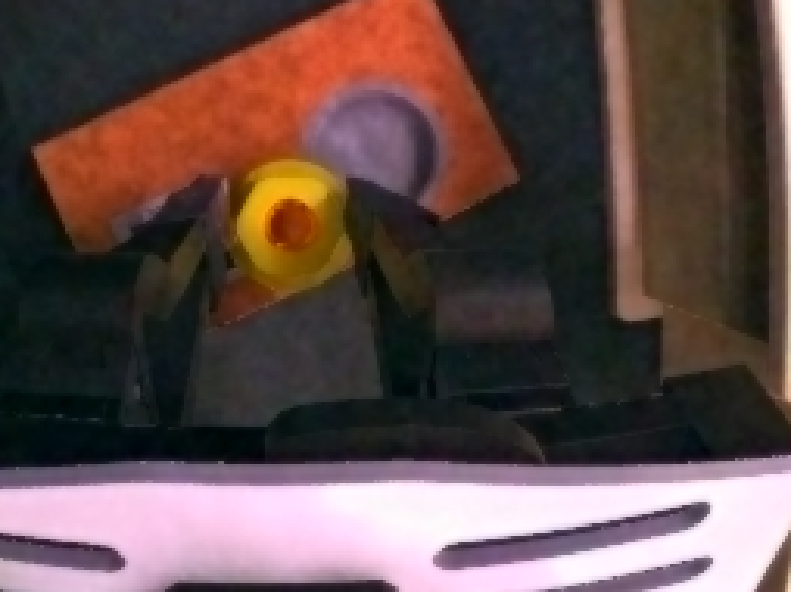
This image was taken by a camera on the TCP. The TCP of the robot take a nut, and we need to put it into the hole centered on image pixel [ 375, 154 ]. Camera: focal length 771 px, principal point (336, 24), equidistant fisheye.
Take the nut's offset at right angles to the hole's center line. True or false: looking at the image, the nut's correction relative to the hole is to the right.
True
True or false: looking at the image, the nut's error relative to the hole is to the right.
False
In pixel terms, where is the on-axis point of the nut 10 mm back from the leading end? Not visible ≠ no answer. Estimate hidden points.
(289, 225)
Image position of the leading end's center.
(290, 225)
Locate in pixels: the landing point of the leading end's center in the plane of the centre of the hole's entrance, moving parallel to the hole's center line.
(289, 216)
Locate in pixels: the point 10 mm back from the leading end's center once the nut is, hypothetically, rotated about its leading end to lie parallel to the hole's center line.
(290, 229)
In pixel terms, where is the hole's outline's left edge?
(310, 155)
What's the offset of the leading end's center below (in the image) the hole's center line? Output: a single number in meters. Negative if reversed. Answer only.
0.0183
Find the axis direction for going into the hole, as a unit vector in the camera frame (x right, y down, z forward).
[-0.06, 0.15, 0.99]
